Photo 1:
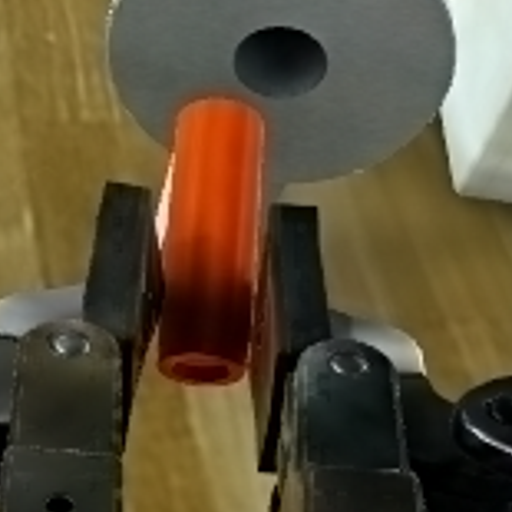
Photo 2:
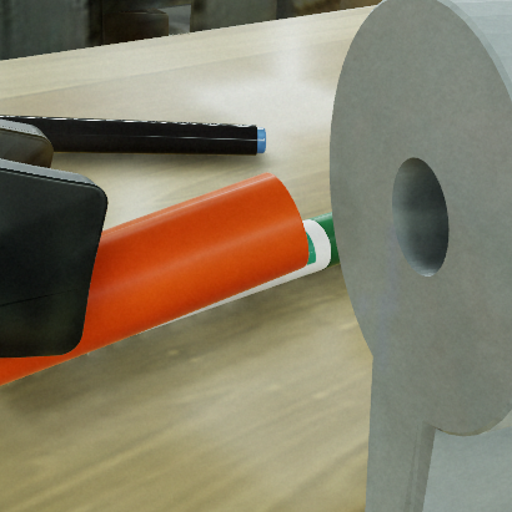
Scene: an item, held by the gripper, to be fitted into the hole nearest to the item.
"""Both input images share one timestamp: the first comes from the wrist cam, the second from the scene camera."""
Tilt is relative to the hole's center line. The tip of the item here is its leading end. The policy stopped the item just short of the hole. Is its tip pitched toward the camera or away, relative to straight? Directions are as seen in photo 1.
Its tip is pitched toward the camera.
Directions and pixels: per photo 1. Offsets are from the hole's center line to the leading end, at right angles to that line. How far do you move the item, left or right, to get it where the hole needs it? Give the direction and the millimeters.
9.6 mm right
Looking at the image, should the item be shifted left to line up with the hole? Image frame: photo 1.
No
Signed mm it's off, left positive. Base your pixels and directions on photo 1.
9.6 mm
